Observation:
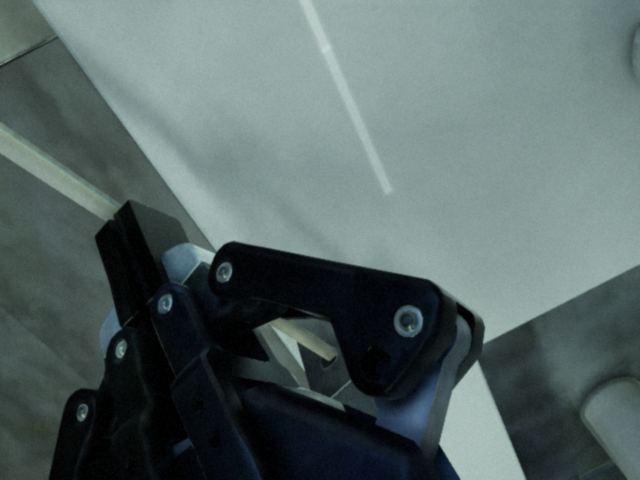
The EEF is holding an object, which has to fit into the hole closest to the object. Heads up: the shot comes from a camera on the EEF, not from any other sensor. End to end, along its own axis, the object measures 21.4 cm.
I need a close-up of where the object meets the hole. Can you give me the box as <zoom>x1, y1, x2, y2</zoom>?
<zoom>300, 310, 400, 410</zoom>
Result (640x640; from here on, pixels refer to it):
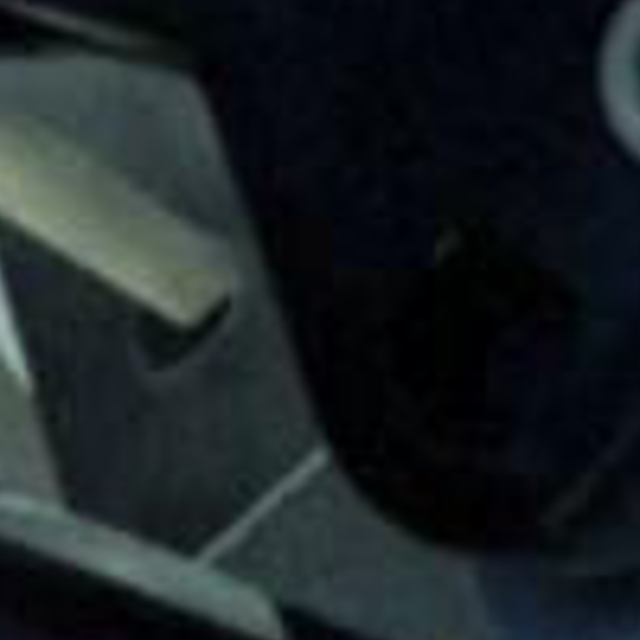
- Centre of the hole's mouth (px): (183, 311)
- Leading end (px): (201, 285)
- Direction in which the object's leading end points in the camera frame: [0.66, 0.54, 0.52]
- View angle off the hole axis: 52 degrees
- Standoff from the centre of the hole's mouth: 0.004 m
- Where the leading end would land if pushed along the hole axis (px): (240, 307)
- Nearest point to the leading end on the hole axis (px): (144, 289)
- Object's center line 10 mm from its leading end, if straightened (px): (91, 222)
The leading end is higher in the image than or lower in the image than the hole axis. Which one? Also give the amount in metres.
Higher, 0.002 m
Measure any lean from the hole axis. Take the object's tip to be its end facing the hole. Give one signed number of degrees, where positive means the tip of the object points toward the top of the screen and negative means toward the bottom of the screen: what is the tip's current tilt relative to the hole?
-3
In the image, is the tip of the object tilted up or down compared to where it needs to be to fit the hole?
down
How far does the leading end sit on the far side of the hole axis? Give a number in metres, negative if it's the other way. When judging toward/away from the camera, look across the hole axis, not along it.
-0.005
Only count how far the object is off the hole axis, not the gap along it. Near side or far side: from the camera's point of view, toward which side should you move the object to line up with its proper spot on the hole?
Far side
